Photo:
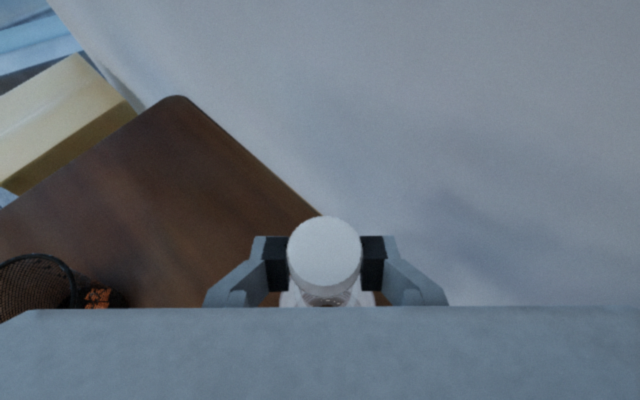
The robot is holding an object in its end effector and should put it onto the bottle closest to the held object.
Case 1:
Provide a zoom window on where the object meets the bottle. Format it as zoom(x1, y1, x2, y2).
zoom(260, 210, 410, 360)
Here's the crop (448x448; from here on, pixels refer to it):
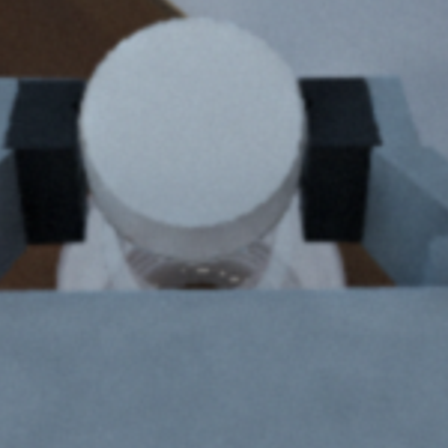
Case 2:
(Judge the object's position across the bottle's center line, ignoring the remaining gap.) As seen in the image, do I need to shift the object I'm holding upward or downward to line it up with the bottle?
downward
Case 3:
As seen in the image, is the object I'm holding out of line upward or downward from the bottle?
upward
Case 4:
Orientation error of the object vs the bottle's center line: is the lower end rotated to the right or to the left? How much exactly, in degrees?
left, 0.9 degrees
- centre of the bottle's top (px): (196, 233)
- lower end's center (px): (193, 158)
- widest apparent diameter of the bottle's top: 193 px
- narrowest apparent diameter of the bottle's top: 188 px
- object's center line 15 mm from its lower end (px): (192, 125)
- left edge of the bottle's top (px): (100, 233)
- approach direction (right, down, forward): [0.03, 0.45, 0.89]
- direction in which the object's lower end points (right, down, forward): [0.01, 0.46, 0.89]
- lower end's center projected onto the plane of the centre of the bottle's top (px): (196, 207)
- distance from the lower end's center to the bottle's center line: 0.4 cm
